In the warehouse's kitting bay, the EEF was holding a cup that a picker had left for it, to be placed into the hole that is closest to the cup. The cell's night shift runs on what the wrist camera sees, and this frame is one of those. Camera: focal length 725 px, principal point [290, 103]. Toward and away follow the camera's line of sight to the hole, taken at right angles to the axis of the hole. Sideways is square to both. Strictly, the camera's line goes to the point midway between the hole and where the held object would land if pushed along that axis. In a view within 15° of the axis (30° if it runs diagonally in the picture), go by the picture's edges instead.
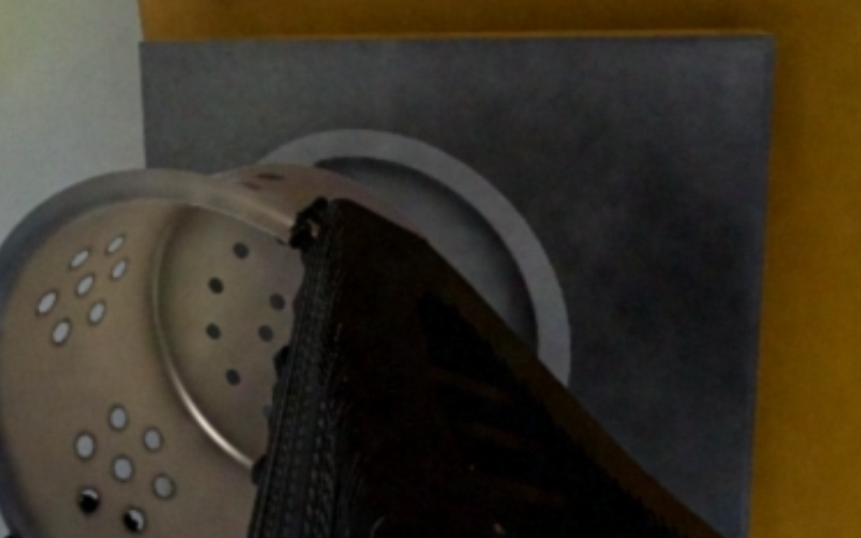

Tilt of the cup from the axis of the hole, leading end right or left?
Left
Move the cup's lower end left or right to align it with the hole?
Right
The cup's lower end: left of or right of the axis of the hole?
Left
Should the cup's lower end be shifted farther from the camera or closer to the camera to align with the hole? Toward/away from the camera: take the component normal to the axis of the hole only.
Farther
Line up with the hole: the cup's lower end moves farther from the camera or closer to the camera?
Farther
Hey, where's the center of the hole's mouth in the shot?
[365, 319]
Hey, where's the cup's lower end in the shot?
[301, 333]
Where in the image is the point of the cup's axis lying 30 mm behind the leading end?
[209, 437]
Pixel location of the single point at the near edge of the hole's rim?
[477, 209]
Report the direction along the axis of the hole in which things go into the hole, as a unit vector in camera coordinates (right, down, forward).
[0.45, -0.12, 0.89]
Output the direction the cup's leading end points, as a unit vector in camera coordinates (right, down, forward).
[0.41, -0.17, 0.90]
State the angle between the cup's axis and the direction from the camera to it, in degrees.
36°
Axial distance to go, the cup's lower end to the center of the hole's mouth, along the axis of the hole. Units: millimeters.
28.5 mm
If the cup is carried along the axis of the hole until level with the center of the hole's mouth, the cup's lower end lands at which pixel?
[362, 276]
